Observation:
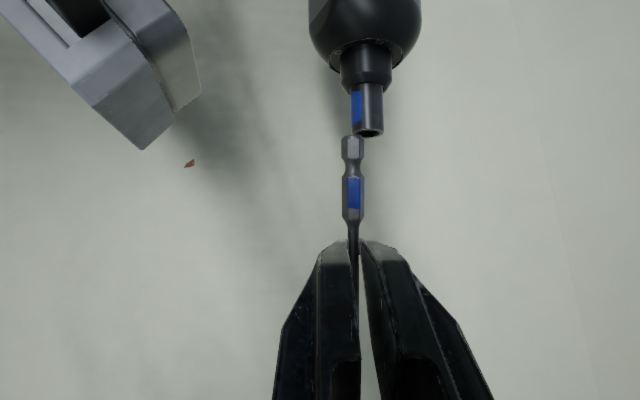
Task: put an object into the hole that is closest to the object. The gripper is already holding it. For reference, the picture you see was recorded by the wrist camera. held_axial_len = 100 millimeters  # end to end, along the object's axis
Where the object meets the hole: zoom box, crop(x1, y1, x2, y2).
crop(290, 70, 410, 190)
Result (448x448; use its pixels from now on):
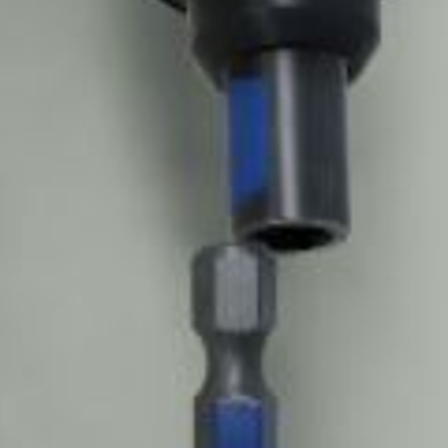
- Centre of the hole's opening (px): [290, 239]
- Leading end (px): [233, 245]
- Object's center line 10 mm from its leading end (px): [234, 366]
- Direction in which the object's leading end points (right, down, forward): [-0.02, -0.99, -0.14]
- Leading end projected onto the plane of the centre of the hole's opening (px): [233, 230]

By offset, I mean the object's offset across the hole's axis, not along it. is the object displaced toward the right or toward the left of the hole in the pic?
toward the left

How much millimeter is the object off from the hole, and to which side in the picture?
4.7 mm to the left

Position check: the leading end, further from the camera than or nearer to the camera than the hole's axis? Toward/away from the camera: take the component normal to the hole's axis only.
Nearer

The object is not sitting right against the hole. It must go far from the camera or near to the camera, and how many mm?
Far from the camera, by 3.5 mm.

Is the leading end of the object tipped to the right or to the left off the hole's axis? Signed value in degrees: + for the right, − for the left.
1.4

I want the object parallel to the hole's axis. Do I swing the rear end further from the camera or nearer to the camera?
Nearer
